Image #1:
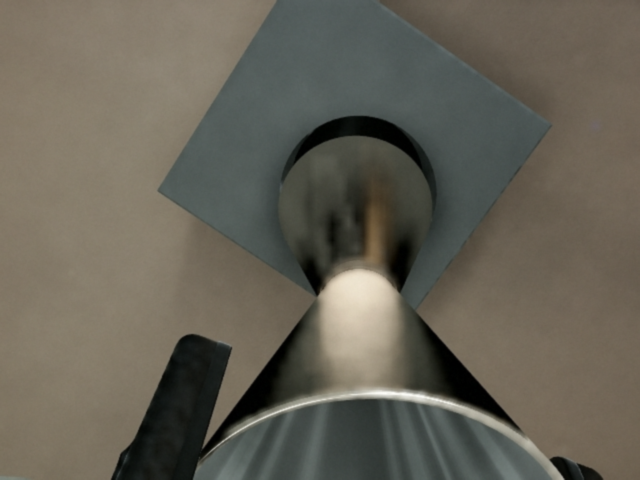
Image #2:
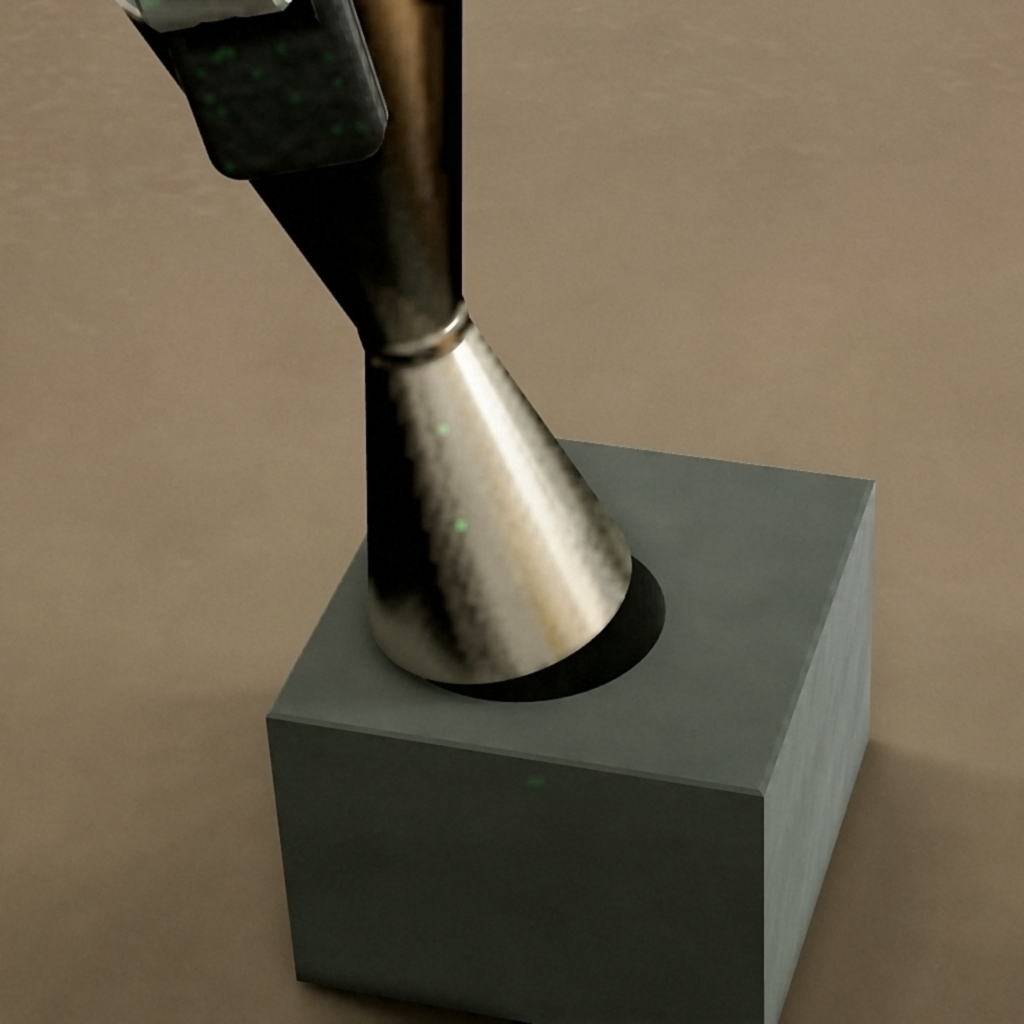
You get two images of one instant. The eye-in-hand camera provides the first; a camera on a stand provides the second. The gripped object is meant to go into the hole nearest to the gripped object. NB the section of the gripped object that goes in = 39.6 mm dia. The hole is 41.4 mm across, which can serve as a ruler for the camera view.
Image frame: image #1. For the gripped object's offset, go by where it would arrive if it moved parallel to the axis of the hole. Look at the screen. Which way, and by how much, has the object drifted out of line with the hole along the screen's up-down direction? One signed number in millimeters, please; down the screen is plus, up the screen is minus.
+3 mm
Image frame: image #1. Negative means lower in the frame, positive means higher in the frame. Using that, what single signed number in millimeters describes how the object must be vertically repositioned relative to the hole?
+3 mm
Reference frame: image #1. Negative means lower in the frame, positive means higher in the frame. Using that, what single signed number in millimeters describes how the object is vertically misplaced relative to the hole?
-3 mm
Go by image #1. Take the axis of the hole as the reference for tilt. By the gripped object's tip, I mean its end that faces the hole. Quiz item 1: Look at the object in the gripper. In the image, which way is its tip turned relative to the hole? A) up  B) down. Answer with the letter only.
A
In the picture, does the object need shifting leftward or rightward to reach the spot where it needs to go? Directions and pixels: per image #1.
It needs shifting rightward.
